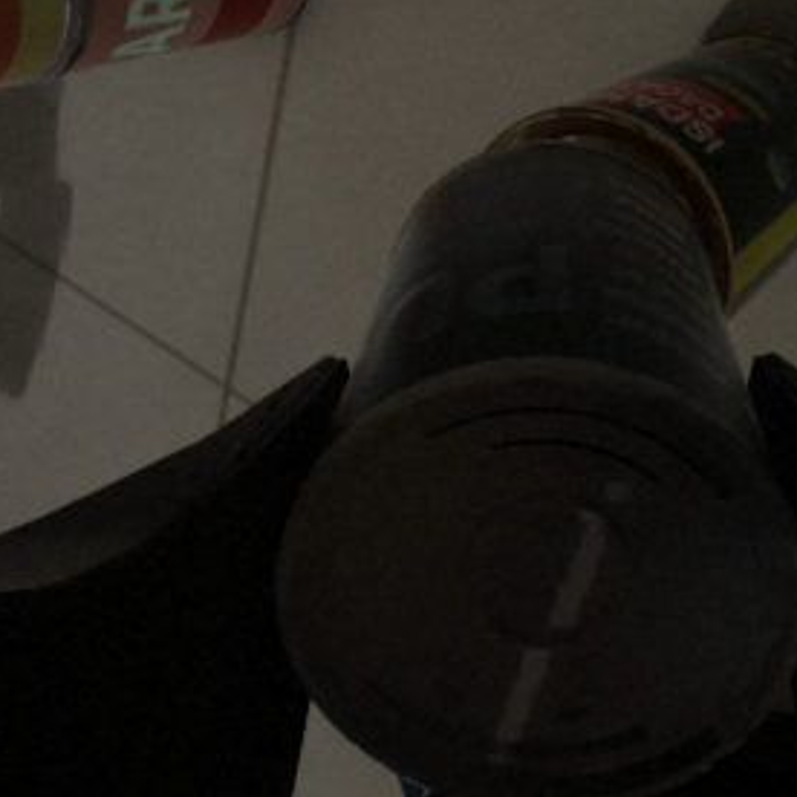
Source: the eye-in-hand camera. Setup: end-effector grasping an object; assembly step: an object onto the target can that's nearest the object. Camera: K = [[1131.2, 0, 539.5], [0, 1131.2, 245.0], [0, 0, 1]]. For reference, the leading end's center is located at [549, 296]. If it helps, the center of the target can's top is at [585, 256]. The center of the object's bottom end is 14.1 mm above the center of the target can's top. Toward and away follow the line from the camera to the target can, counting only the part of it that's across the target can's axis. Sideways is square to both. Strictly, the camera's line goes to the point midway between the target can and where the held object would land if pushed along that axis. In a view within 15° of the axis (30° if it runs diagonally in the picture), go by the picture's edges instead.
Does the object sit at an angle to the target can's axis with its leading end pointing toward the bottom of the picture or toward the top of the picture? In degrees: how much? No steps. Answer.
up, 18°
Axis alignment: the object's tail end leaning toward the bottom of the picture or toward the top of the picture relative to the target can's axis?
down
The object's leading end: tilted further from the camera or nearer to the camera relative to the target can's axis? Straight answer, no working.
further
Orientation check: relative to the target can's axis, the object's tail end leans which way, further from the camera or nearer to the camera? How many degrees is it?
nearer, 22°
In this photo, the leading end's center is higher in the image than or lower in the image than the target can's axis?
lower
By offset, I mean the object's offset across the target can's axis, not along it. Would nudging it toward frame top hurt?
No
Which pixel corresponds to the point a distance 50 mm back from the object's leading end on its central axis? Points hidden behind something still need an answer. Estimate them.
[544, 455]
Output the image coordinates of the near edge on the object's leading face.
[671, 188]
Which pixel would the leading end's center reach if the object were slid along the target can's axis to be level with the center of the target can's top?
[588, 269]
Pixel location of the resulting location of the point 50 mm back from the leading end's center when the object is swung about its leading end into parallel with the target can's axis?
[363, 427]
